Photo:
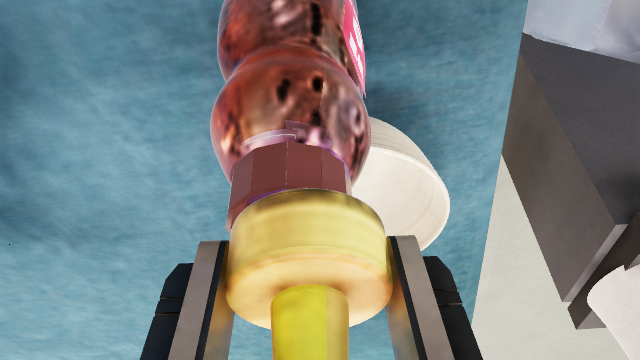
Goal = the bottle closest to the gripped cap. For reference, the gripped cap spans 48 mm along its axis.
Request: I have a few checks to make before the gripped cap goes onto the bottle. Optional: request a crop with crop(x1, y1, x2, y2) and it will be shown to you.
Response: crop(170, 110, 420, 360)
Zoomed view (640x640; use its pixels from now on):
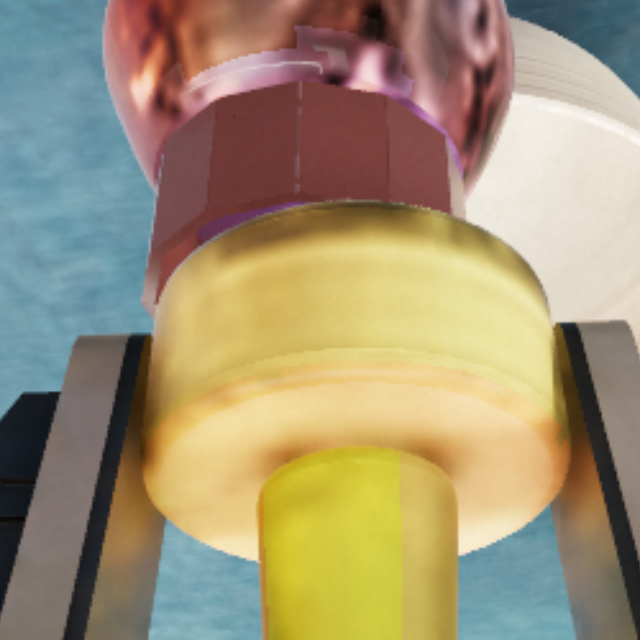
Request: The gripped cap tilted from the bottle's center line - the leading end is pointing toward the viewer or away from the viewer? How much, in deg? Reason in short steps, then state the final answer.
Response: Leading end at (353, 319)
30 mm back along its center line: (359, 600)
If it were straight, that would be at (357, 602)
The difference has a component of 2.2 px toward the viewer
At about 4.32 px/mm, that's 2.2 / 4.32 = 0.5 mm
Its back end leans asin(0.5 / 30) = 1° that way, so its leading end points away from the viewer
=> Away, 1°
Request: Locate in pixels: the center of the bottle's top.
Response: (307, 299)
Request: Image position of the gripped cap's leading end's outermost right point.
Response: (544, 317)
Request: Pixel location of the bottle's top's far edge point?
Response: (309, 385)
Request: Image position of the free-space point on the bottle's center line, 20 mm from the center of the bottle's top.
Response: (304, 472)
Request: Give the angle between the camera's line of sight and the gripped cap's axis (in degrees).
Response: 55°
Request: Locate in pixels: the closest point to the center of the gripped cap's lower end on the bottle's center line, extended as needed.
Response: (307, 319)
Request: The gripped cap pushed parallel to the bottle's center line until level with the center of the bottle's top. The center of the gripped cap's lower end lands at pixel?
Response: (353, 299)
